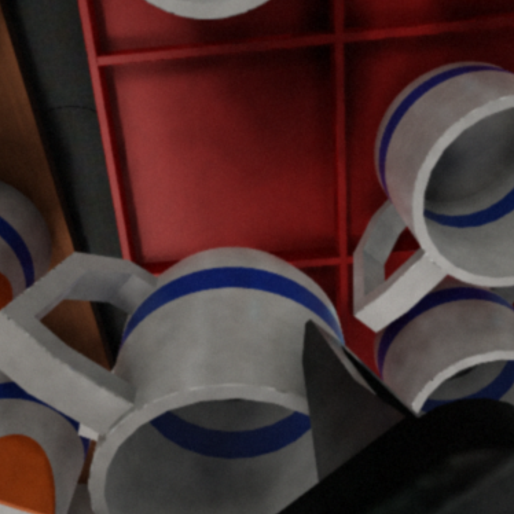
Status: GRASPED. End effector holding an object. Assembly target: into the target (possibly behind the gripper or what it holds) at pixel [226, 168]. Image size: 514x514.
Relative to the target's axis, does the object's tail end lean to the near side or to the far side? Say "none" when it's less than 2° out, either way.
Far side
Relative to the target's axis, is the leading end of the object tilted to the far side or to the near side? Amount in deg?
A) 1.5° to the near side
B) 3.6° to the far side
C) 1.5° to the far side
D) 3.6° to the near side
D
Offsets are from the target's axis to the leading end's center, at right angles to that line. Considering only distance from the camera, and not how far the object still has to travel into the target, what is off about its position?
It is too far from the camera
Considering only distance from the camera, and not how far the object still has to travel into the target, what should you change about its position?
Move it closer to the camera
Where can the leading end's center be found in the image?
(232,324)
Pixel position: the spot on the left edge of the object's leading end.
(142,327)
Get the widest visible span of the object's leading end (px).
182
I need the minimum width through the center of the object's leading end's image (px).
150
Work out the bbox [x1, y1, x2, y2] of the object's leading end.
[142, 244, 323, 395]
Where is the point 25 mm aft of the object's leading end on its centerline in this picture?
(232,385)
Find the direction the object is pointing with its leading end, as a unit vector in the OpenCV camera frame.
[0.00, -0.48, 0.88]
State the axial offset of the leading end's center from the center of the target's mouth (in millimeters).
62.5
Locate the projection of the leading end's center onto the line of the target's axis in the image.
(230,244)
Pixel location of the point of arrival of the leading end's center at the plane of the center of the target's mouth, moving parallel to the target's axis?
(228,232)
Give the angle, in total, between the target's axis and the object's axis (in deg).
3.8
